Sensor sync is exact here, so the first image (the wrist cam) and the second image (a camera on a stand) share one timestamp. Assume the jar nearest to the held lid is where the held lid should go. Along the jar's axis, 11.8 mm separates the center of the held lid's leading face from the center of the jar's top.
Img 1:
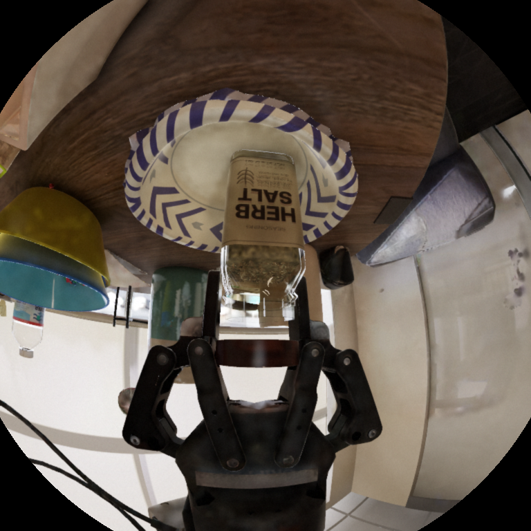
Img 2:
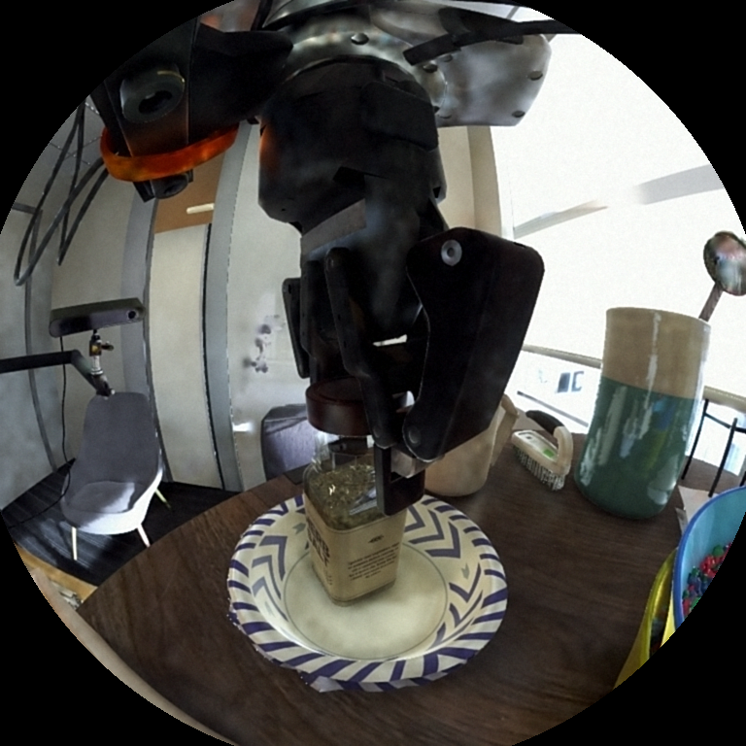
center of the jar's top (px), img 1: [260, 320]
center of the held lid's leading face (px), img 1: [257, 342]
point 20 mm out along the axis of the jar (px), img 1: [260, 357]
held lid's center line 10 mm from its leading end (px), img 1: [257, 361]
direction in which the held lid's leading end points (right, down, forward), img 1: [0.00, -0.91, 0.41]
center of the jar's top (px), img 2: [355, 437]
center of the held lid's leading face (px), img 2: [356, 414]
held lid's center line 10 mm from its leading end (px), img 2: [356, 392]
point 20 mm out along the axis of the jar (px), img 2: [356, 395]
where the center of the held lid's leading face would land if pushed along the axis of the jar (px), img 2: [356, 439]
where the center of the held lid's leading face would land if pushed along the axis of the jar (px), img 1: [257, 319]
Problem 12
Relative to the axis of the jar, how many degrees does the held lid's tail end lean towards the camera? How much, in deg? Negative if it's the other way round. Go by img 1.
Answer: 4
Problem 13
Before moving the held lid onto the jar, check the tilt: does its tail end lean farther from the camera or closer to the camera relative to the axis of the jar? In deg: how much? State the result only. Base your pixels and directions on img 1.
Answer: closer, 4°
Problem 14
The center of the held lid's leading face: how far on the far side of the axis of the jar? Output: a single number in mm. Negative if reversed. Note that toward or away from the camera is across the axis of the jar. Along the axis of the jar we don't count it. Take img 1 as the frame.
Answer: -0.7
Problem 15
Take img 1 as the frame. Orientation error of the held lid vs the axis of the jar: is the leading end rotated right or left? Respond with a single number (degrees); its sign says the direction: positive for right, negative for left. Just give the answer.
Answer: 1
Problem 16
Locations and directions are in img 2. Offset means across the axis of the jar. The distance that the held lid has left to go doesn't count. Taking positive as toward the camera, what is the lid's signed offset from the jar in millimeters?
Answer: +1.8 mm
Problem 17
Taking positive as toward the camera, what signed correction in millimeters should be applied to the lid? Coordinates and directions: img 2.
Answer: -1.8 mm
